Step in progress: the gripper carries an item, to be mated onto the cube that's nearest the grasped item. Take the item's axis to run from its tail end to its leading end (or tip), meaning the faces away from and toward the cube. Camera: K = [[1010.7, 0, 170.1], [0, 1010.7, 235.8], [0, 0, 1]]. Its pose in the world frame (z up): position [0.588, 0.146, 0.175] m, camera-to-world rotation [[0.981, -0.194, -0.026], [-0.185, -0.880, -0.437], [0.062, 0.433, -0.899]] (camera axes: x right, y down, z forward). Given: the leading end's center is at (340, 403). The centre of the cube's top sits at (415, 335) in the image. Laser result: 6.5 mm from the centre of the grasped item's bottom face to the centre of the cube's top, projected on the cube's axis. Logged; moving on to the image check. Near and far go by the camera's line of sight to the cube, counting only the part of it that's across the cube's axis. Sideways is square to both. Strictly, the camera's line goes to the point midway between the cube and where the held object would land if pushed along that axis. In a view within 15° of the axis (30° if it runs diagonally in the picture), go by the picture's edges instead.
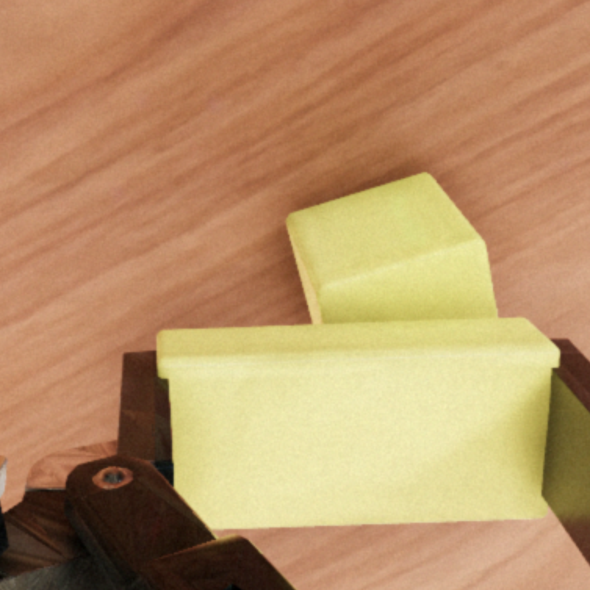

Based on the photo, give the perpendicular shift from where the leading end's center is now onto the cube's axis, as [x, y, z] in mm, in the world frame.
[15.0, 5.9, 0.0]

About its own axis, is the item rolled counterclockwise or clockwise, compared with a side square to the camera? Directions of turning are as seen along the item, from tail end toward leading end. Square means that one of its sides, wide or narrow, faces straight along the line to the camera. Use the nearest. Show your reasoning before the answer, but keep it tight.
Across its leading end, its midline runs from (158, 409) to (521, 397)
Square to the camera, that would run from (174, 471) to (511, 332)
So it's rolled about 22° clockwise
Answer: Clockwise

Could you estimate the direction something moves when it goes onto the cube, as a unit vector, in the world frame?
[0.00, 0.00, -1.00]

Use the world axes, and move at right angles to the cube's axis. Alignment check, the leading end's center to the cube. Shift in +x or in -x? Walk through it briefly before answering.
Move right ≈ 16.0 mm, along [0.97, 0.25, 0.00]
Move away from the camera ≈ -2.0 mm, along [0.25, -0.97, 0.00]
x: 16.0 × 0.97 + -2.0 × 0.25 = 15.0 mm
Answer: +x

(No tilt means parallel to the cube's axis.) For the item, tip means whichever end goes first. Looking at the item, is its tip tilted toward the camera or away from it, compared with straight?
away

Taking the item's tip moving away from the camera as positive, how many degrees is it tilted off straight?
11°

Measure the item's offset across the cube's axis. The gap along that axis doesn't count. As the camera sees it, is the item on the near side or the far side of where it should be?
the far side

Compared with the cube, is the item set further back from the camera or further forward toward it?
Further back

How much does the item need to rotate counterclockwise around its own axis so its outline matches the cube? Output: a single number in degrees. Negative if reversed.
16

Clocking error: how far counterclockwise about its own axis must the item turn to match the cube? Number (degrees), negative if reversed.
16

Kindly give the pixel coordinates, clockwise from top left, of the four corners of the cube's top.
(311, 289), (486, 236), (514, 379), (350, 427)

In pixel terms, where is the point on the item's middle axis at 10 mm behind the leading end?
(351, 429)

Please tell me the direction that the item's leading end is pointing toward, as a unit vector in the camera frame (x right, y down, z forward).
[-0.02, -0.25, 0.97]

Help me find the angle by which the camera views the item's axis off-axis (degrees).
26°

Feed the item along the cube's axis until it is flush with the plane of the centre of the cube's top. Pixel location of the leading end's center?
(332, 381)
